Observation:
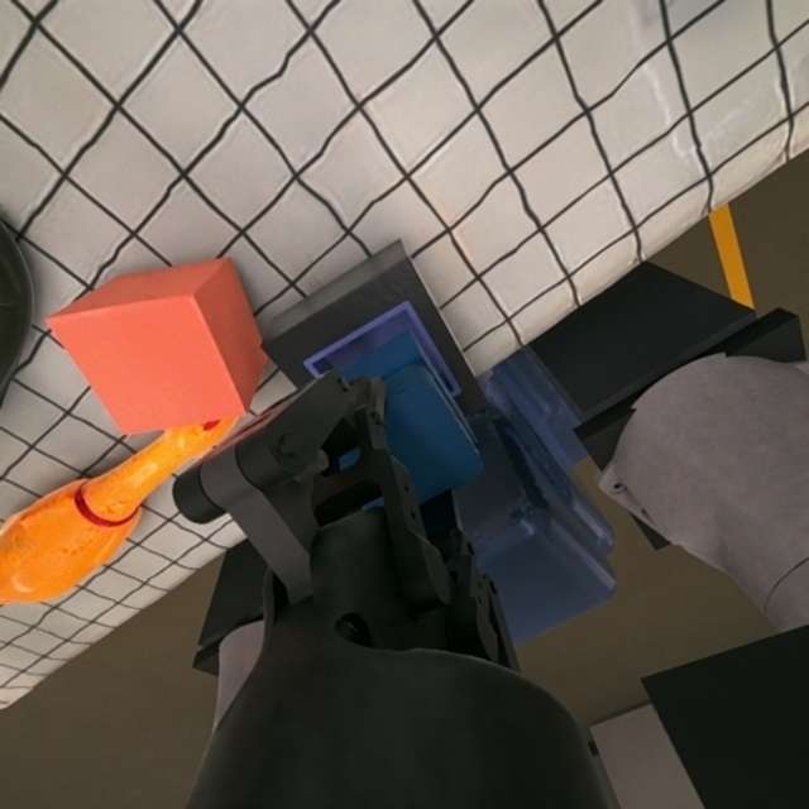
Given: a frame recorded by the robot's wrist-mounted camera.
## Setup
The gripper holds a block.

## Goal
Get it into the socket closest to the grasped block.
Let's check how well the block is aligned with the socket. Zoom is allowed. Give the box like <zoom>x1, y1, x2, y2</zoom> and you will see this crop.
<zoom>220, 240, 470, 490</zoom>
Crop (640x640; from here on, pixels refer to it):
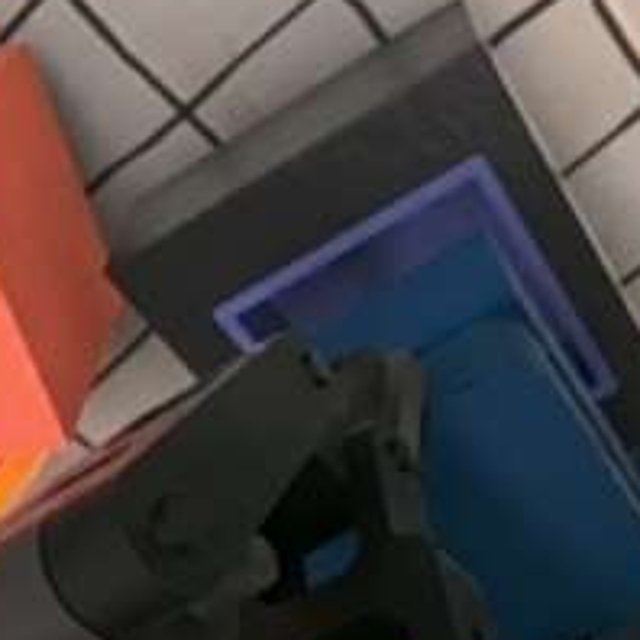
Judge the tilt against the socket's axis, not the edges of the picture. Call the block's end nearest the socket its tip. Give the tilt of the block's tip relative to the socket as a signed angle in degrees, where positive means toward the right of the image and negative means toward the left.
-2°
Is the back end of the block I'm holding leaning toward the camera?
Yes.
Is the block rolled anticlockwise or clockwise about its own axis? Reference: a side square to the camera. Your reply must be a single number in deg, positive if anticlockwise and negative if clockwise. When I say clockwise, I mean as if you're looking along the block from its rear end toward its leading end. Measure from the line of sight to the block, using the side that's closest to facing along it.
21
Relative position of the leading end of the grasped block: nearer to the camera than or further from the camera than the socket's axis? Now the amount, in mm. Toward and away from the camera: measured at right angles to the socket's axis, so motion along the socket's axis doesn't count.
1 mm further
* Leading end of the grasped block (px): (436, 410)
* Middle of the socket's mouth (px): (424, 351)
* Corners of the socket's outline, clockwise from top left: (233, 316), (474, 175), (600, 384), (383, 498)
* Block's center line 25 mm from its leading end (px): (448, 467)
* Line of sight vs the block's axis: 28°
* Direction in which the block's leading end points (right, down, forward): [-0.13, -0.46, 0.88]
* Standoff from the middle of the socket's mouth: 25 mm
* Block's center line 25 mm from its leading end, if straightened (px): (444, 478)
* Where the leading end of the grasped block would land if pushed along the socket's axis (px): (428, 354)
